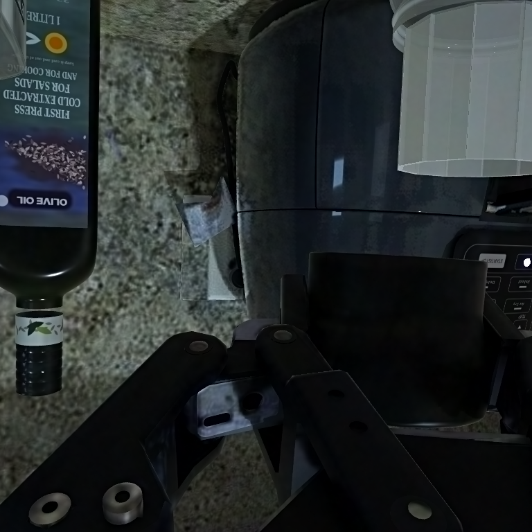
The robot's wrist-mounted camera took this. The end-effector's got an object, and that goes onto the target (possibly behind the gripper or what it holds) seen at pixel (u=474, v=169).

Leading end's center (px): [395, 256]
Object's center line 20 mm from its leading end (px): [391, 330]
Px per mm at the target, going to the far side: 0.5
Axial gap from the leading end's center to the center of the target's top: 24 mm
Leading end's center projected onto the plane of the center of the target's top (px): [400, 165]
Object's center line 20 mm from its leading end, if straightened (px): [391, 329]

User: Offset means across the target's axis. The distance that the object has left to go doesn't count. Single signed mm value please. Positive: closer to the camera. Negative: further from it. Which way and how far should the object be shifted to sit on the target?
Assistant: -7

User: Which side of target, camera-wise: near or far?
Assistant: Near.

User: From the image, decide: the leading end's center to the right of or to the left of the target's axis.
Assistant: Left

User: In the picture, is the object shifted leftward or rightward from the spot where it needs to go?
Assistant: It's shifted leftward.

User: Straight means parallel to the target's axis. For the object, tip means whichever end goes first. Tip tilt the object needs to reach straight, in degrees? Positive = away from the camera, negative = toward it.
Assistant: -3°

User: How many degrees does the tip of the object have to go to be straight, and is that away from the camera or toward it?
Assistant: 3°, toward the camera
